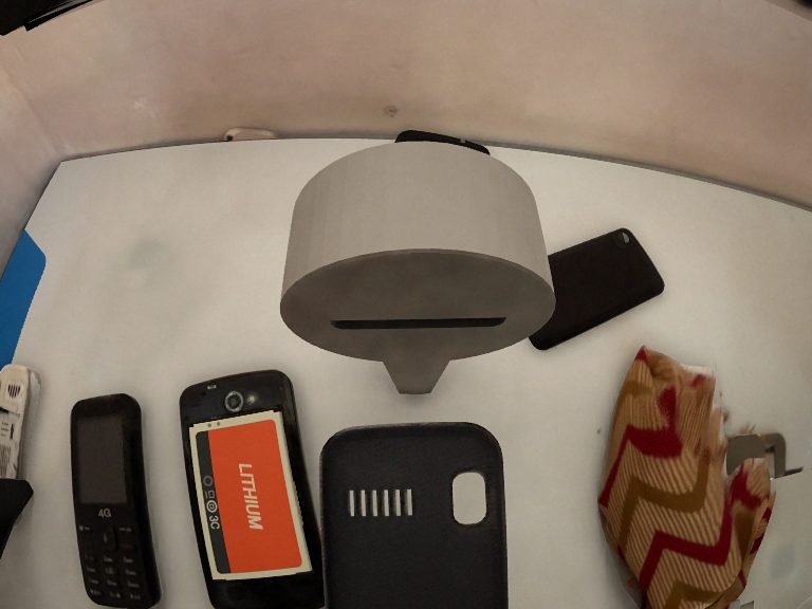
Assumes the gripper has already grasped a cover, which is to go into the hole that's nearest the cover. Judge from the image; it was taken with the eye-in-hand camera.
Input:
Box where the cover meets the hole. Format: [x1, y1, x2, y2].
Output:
[170, 119, 660, 609]
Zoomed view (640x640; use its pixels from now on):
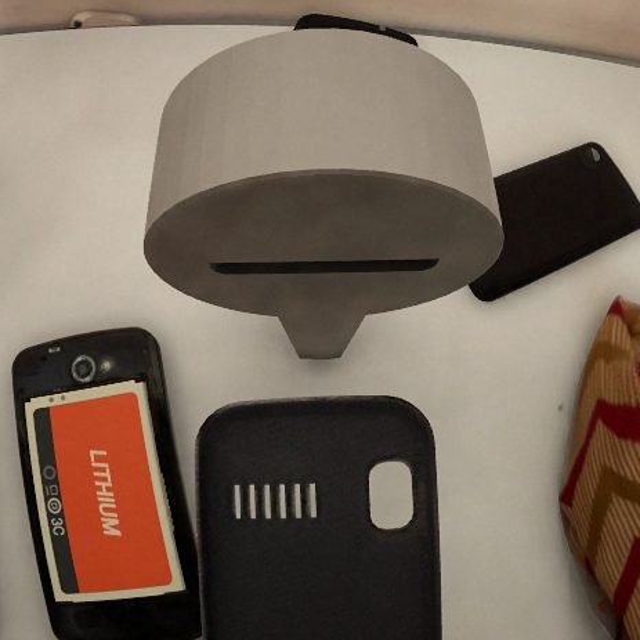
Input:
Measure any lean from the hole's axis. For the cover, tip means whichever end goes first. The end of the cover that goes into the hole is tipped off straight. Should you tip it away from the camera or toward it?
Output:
away
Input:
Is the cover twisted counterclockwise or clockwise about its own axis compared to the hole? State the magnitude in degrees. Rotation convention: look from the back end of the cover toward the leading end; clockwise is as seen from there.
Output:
counterclockwise, 1 deg
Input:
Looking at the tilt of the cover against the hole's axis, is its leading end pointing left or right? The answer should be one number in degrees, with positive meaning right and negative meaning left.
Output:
-1
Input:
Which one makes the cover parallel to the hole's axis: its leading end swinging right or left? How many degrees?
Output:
right, 1 deg
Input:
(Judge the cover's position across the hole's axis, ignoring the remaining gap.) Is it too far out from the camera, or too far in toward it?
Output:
Too far out from the camera, 2.2 mm.
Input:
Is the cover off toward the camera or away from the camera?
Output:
away from the camera
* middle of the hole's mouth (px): (324, 267)
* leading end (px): (312, 397)
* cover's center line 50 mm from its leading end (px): (321, 612)
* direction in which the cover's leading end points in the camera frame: [-0.04, -0.94, 0.34]
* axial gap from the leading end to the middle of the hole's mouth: 30.4 mm
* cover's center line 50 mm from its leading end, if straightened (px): (316, 617)
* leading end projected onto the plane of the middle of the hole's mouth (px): (310, 271)
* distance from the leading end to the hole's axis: 4.0 mm
